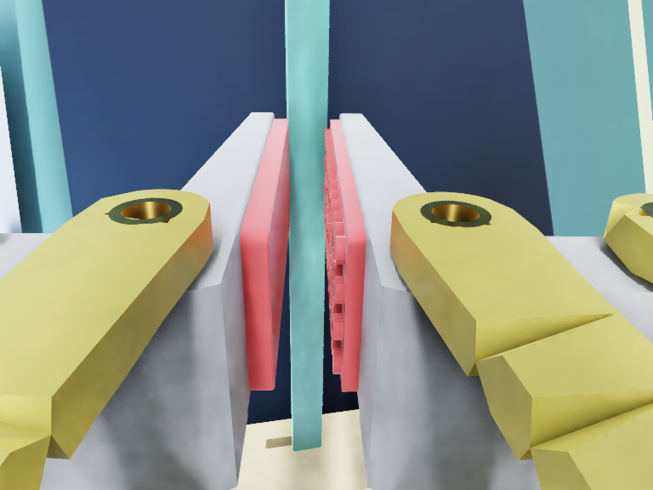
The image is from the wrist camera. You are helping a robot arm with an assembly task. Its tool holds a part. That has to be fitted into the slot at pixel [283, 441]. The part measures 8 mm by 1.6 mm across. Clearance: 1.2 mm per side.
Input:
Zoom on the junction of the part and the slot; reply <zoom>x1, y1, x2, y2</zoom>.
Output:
<zoom>260, 350, 400, 490</zoom>
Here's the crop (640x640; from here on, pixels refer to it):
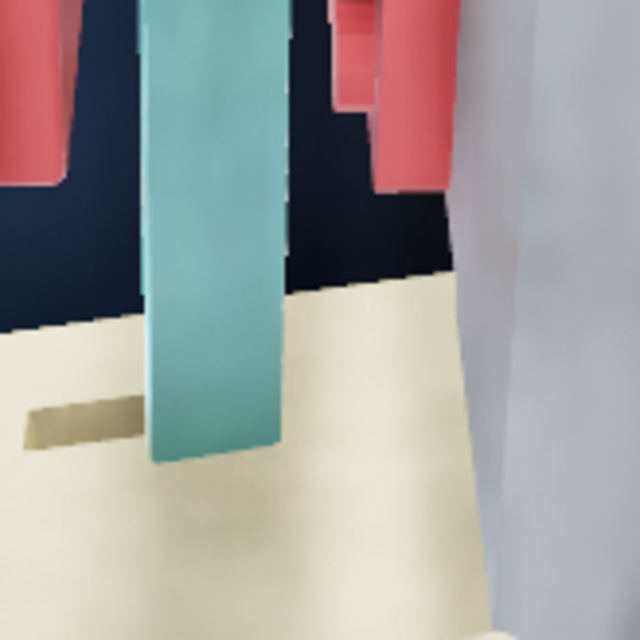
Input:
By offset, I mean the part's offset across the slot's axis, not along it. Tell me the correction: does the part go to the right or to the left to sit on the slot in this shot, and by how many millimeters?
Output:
To the left, 6.3 millimeters
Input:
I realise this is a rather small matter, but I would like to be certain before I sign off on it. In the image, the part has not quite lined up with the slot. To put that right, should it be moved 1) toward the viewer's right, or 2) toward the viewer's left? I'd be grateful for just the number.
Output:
2
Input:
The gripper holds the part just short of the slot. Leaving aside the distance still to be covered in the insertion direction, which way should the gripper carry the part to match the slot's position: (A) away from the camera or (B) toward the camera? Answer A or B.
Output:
A
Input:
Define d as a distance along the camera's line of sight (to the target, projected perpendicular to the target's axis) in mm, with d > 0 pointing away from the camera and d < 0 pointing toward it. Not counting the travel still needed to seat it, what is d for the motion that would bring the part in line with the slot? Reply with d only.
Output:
10.8
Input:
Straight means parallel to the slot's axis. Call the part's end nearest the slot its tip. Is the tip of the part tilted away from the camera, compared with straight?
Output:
Yes
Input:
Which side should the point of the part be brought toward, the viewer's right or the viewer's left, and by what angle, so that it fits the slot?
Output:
The viewer's right, 7°
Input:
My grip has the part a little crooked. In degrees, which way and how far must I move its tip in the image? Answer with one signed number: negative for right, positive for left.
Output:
-7°
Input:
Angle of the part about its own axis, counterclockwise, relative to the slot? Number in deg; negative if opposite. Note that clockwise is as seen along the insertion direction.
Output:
10
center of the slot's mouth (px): (104,420)
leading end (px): (214,446)
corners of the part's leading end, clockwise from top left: (146,446), (276,425), (282,445), (150,467)
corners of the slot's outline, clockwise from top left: (26,409), (185,388), (184,430), (22,452)
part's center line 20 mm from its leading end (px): (214,189)
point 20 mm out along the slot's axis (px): (54,159)
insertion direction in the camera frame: [0.13, 0.94, 0.33]
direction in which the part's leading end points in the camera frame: [-0.02, 0.90, 0.44]
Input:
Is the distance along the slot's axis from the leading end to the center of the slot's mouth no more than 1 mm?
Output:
no
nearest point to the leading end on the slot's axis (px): (92,356)
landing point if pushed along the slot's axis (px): (226,512)
